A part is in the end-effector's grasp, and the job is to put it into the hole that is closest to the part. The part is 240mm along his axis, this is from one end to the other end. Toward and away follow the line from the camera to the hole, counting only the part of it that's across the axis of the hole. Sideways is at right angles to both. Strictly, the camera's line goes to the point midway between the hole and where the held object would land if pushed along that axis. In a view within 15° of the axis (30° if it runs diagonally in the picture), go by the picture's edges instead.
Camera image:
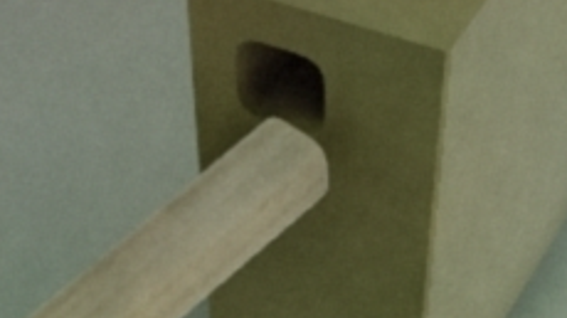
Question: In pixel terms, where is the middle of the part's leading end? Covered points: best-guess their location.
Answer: (300, 153)
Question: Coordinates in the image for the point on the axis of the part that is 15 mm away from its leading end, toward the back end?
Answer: (187, 248)
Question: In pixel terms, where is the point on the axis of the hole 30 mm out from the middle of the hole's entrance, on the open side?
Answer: (109, 294)
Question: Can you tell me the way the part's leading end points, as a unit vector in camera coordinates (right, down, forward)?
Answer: [0.74, -0.61, 0.28]
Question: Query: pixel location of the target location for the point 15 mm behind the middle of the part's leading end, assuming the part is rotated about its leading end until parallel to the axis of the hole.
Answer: (221, 255)
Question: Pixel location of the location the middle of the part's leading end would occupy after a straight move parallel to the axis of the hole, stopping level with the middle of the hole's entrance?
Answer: (318, 130)
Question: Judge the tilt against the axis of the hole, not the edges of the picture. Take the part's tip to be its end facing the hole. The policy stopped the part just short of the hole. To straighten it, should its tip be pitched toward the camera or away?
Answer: Its tip should be pitched away from the camera.
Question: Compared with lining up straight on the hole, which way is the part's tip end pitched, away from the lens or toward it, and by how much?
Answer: Toward the lens, 13°
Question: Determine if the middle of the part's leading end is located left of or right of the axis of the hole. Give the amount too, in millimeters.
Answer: 5.5 mm right
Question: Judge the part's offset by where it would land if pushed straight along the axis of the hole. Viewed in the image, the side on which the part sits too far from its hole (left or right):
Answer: Right
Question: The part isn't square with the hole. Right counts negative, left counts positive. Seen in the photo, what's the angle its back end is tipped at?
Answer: 11°
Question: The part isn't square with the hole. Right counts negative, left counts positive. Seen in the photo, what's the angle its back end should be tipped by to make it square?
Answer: -11°
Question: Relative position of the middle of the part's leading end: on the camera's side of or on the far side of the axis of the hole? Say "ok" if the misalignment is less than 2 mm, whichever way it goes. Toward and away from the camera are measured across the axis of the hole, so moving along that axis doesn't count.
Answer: ok
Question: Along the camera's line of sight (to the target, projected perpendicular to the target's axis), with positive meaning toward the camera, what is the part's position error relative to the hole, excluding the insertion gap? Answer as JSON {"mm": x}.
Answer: {"mm": -1.4}
